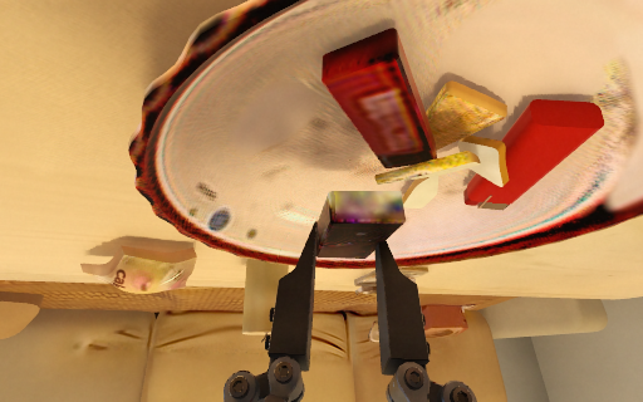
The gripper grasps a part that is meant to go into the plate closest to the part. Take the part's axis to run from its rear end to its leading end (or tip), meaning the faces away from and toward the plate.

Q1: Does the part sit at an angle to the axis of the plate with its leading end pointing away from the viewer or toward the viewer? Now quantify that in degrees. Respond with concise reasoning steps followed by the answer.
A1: If it were straight, the part would be seen about 67° from end-on
It's seen about 67° from end-on
Its rear end leans 67 - 67 = 0°
So: 0 degrees
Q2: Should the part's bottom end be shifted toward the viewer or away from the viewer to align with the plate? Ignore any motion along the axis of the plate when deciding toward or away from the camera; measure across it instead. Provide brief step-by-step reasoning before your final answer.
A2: Leading end at x=350, y=214, plate at x=413, y=209
Gap along the axis ≈ 4.9 mm
Pushed straight in, it lands at x=349, y=204
Its miss has a component of 12.5 px toward the viewer
Scale that way ≈ 0.88 px/mm
Offset = 12.5 / 0.88 = 14.2 mm
So: away
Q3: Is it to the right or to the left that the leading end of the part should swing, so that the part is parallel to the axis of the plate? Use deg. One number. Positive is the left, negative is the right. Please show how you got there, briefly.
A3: Leading end at x=350, y=214
10 mm back along its center line: x=352, y=236
If it were straight, that would be at x=352, y=236
The difference has a component of 0.1 px to the right
At about 2.37 px/mm, that's 0.1 / 2.37 = 0.0 mm
Its rear end leans asin(0.0 / 10) = 0° that way
So: 0
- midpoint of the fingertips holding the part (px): x=346, y=223
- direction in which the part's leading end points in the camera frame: [-0.04, -0.90, 0.44]
